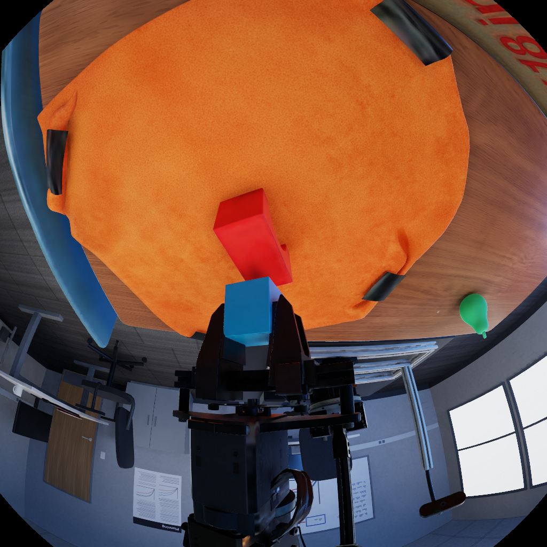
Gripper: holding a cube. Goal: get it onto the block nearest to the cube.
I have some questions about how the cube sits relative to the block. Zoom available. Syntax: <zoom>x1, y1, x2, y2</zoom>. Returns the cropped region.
<zoom>110, 190, 310, 390</zoom>
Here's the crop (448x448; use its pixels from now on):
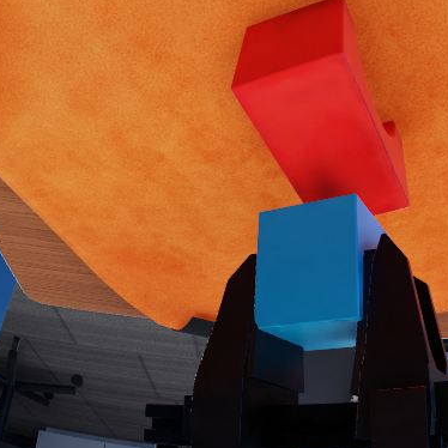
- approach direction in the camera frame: [-0.04, -0.74, 0.68]
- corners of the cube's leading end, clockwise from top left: [255, 210], [356, 192], [391, 238], [305, 251]
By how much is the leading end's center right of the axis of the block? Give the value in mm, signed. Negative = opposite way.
-0.1
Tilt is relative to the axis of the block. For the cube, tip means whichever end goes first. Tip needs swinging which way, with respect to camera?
Away from the camera.
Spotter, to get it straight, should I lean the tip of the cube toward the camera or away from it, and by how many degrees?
Away from the camera, 15°
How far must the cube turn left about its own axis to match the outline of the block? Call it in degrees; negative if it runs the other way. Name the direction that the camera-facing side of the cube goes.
0
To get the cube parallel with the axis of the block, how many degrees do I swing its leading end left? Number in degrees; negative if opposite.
-1
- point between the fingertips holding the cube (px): [324, 255]
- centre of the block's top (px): [329, 154]
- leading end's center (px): [327, 225]
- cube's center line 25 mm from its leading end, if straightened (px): [327, 309]
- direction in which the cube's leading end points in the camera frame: [-0.03, -0.89, 0.46]
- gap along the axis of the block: 15.0 mm
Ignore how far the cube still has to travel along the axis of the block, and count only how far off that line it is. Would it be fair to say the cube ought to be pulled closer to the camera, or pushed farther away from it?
pulled
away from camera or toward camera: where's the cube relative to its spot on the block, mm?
away from camera, 11.1 mm
